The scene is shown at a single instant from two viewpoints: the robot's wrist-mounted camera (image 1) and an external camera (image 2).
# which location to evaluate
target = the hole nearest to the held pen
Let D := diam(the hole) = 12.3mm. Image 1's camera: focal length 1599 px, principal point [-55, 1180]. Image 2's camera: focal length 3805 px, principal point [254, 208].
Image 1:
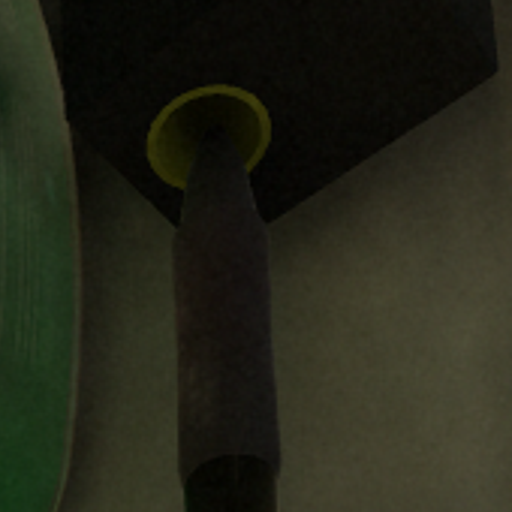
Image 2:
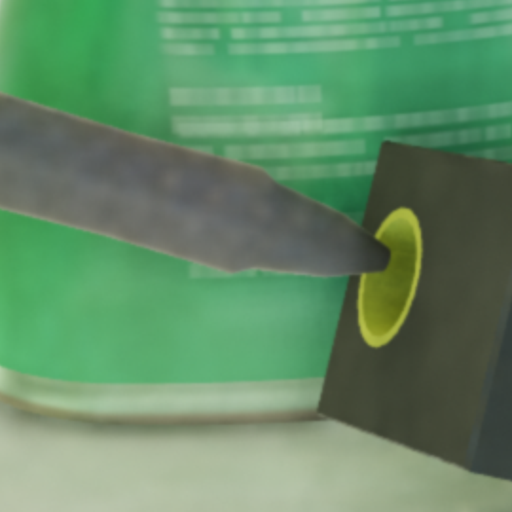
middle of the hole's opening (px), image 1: [208, 139]
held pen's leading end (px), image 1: [214, 133]
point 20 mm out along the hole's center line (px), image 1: [216, 283]
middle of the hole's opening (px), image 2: [389, 277]
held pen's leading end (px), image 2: [384, 259]
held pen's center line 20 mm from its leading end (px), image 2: [207, 209]
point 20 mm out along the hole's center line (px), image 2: [210, 234]
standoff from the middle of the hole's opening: 1.8 mm
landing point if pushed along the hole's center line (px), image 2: [400, 263]
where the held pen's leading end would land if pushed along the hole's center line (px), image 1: [213, 121]
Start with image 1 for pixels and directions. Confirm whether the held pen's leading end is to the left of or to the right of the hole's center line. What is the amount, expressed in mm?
0.7 mm right
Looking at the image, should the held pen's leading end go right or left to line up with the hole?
left
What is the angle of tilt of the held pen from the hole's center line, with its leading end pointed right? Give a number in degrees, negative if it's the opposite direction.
1
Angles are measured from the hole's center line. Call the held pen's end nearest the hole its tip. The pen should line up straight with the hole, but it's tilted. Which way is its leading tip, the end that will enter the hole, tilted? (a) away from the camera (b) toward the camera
a
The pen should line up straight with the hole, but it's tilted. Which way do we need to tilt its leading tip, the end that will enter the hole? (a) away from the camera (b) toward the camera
b
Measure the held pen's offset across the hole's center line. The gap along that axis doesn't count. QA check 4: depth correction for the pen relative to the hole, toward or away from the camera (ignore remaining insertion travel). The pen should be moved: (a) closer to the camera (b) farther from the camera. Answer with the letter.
b
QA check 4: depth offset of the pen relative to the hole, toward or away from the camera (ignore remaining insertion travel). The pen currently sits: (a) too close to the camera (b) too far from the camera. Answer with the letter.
a
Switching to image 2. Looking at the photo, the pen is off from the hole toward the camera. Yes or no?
Yes
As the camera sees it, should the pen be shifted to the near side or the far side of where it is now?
the far side
